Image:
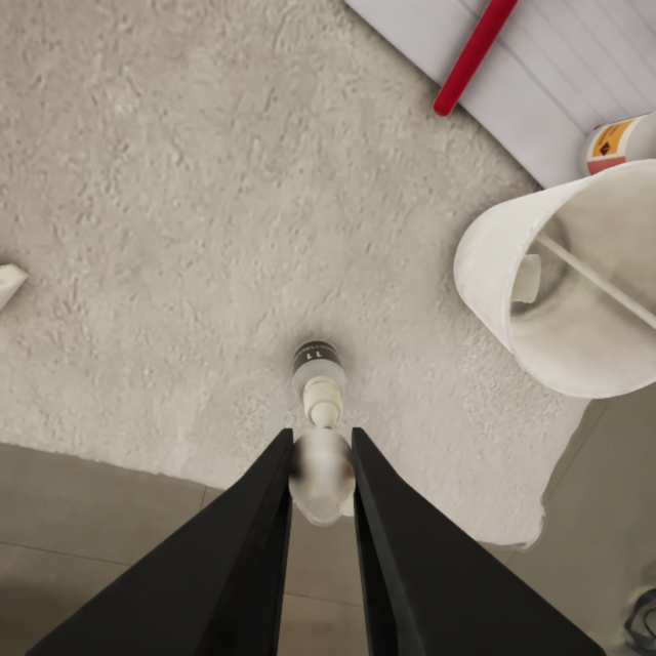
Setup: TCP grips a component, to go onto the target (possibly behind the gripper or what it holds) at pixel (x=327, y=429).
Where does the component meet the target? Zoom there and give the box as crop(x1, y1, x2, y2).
crop(240, 420, 410, 590)
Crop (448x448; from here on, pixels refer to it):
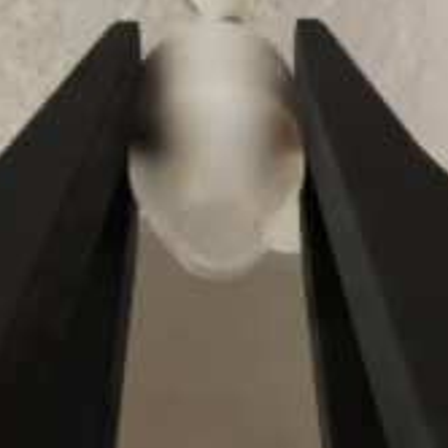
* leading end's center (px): (214,94)
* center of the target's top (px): (229,25)
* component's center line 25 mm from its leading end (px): (219,235)
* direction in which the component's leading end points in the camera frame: [-0.04, -0.17, 0.98]
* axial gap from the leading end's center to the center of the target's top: 3.8 mm
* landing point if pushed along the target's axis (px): (213,74)
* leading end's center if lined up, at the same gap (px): (231,44)

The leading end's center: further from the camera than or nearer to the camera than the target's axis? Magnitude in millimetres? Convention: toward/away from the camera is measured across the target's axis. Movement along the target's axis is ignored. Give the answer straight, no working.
further, 6.8 mm

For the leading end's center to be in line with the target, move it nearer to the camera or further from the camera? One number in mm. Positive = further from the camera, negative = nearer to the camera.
-6.8

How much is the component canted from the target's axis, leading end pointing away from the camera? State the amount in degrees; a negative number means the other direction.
9

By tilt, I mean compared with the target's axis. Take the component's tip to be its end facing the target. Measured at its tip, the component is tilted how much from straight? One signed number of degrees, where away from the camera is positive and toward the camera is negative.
+9°

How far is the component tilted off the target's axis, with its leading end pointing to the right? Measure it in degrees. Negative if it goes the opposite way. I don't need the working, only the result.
1
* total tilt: 9 deg
